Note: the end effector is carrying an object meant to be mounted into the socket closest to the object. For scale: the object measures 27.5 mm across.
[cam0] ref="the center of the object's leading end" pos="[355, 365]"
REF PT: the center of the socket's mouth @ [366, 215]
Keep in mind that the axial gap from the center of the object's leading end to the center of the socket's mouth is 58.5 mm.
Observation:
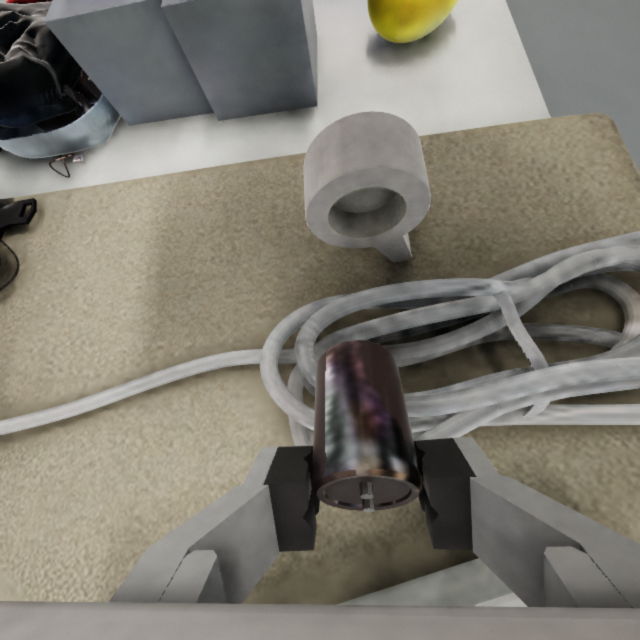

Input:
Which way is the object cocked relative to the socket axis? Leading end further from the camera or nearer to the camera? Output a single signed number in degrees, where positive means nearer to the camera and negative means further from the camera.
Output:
-30

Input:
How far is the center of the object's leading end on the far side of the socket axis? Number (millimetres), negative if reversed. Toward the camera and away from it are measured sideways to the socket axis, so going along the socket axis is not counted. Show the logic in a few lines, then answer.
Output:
Leading end at [355, 365], socket at [366, 215]
Gap along the axis ≈ 58.5 mm
Pushed straight in, it lands at [344, 222]
Its miss has a component of 3.9 px further from the camera
Scale that way ≈ 1.54 px/mm
Offset = 3.9 / 1.54 = 2.5 mm
Answer: +2.5

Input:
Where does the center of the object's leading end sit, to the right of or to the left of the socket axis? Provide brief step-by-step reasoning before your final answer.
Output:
Leading end at [355, 365], socket at [366, 215]
Gap along the axis ≈ 58.5 mm
Pushed straight in, it lands at [344, 222]
Its miss has a component of 23.1 px to the left
Scale that way ≈ 2.51 px/mm
Offset = 23.1 / 2.51 = 9.2 mm
Answer: Left
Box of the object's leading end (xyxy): [317, 338, 395, 388]
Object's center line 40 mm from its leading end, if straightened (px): [366, 495]
